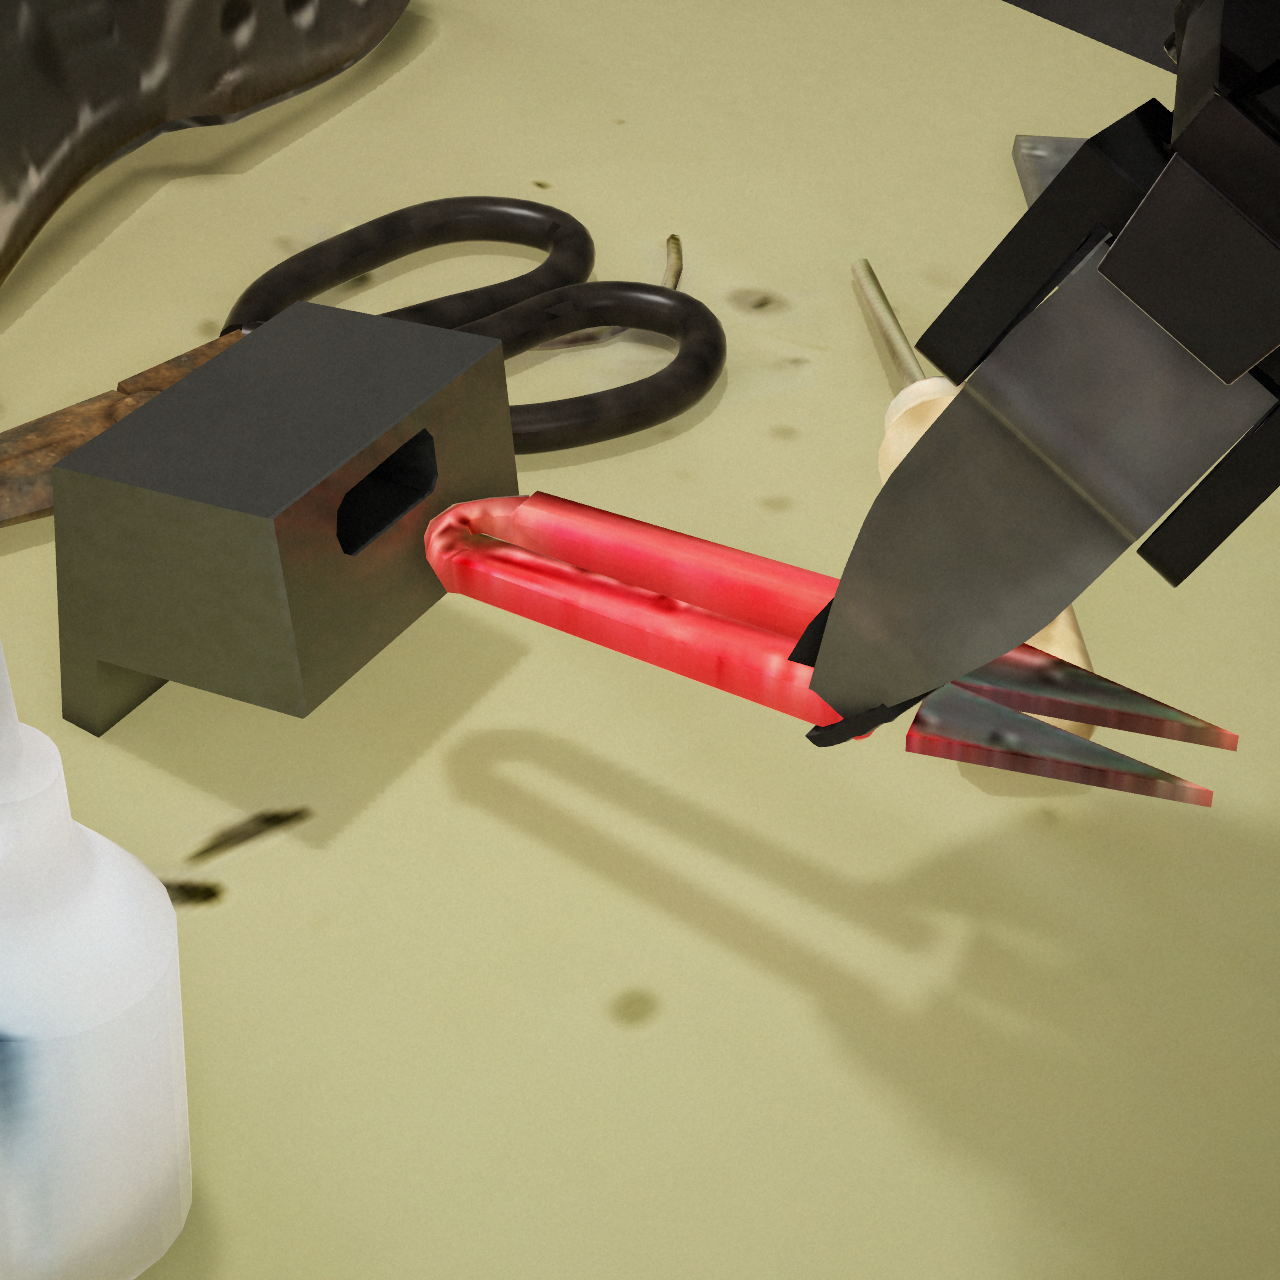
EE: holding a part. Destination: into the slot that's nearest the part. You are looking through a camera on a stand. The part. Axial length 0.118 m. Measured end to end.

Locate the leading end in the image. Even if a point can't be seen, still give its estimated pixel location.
[436, 526]
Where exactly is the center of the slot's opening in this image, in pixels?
[387, 493]
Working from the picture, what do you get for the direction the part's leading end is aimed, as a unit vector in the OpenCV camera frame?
[-0.84, -0.29, 0.46]
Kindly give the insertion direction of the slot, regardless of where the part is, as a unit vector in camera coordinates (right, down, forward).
[-0.86, -0.22, 0.45]
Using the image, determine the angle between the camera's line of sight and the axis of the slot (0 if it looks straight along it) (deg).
57 degrees
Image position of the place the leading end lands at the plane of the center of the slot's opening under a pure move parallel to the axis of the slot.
[418, 522]
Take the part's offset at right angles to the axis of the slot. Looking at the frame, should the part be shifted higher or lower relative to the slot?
Higher
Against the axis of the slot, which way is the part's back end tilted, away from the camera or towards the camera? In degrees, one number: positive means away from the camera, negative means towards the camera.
0
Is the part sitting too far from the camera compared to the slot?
Yes
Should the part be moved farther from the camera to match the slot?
No
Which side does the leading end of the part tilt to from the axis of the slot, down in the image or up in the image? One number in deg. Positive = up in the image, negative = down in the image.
4
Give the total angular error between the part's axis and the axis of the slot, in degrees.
4 degrees
